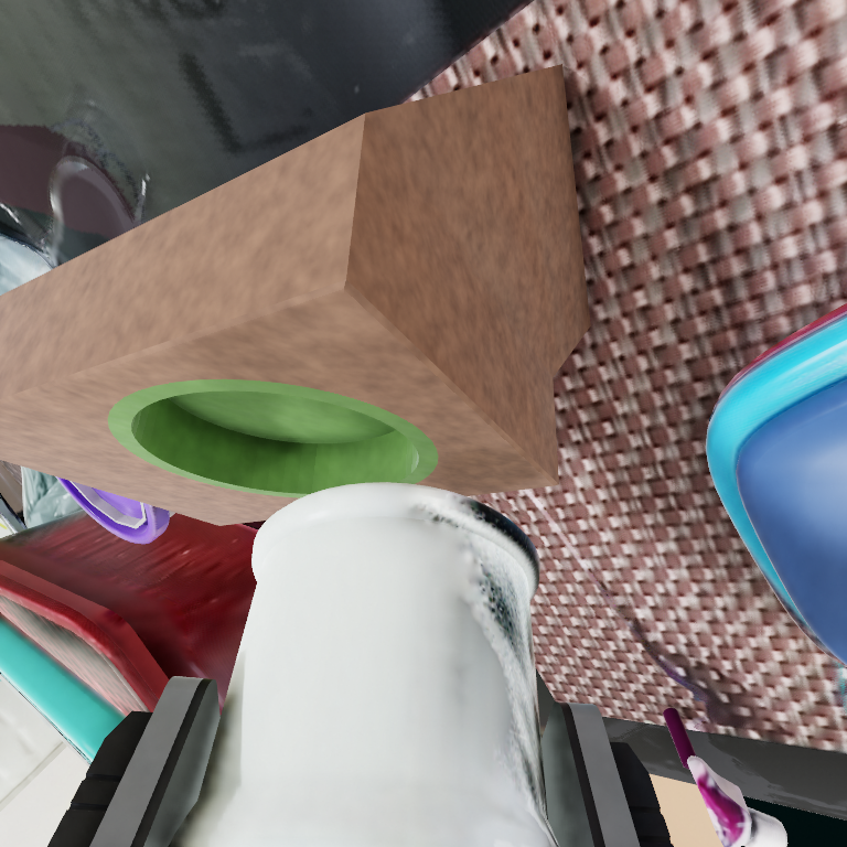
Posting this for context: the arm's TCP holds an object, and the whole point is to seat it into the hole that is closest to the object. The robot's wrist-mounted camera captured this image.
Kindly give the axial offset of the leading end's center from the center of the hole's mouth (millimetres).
24.5
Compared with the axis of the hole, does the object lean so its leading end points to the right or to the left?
Right
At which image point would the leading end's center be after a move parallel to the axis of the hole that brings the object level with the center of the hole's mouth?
[402, 463]
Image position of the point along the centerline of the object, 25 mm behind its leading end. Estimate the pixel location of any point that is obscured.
[386, 674]
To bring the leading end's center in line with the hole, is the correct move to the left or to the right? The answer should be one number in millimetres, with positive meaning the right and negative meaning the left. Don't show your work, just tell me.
-29.7
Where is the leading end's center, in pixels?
[396, 563]
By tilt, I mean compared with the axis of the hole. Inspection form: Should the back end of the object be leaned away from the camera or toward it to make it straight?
The back end should be leaned 19° away from the camera.
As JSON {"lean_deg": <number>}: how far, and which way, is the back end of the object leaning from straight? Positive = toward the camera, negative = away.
{"lean_deg": 19}
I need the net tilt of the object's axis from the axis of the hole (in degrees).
19
